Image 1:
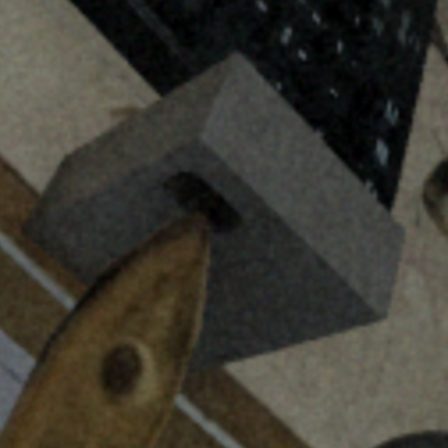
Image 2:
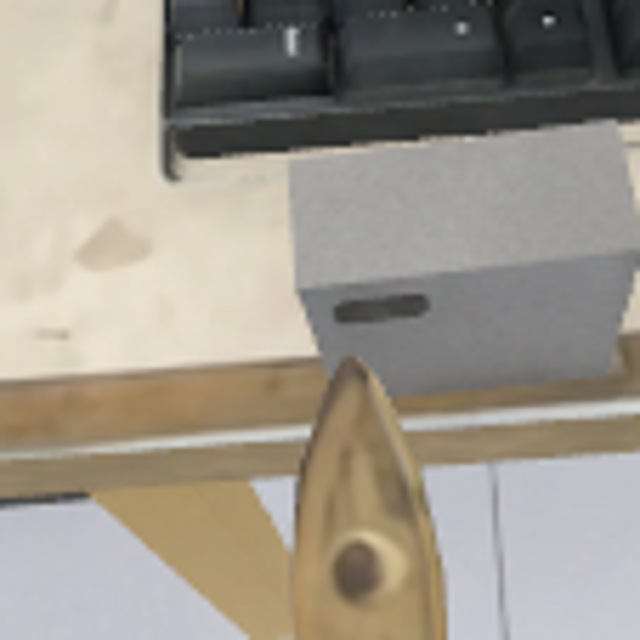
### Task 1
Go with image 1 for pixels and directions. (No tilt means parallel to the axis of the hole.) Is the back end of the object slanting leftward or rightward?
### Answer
It slants leftward.
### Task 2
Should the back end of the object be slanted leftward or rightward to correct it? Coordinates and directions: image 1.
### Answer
It should be slanted rightward.
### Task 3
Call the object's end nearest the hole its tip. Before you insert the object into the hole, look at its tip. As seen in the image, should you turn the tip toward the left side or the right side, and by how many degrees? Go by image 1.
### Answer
The left side, 3 degrees
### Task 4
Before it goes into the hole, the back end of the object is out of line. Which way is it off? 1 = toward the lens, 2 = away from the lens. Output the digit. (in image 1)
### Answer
2
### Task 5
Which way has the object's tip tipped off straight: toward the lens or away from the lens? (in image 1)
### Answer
Toward the lens, by 3°.
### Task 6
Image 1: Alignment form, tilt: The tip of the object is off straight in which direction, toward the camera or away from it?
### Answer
The tip is off straight by 3° toward the camera.
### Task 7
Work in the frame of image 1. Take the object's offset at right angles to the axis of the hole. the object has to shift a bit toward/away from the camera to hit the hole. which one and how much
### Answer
away, 10 mm
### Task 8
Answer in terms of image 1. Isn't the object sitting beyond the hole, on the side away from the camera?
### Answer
No
